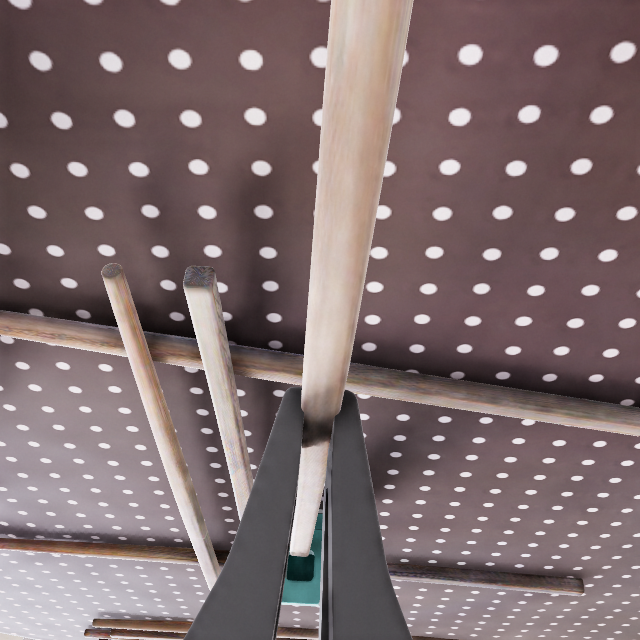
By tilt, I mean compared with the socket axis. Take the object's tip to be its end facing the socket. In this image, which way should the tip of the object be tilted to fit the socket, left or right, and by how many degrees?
Right, 4 degrees

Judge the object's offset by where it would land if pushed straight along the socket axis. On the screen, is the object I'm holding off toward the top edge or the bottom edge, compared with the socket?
top

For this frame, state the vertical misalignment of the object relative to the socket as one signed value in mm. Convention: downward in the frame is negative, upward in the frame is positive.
+5.7 mm

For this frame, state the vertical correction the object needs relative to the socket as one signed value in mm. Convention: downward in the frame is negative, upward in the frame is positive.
-5.7 mm

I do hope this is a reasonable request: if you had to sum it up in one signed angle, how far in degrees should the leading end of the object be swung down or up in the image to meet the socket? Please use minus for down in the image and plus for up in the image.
+5°
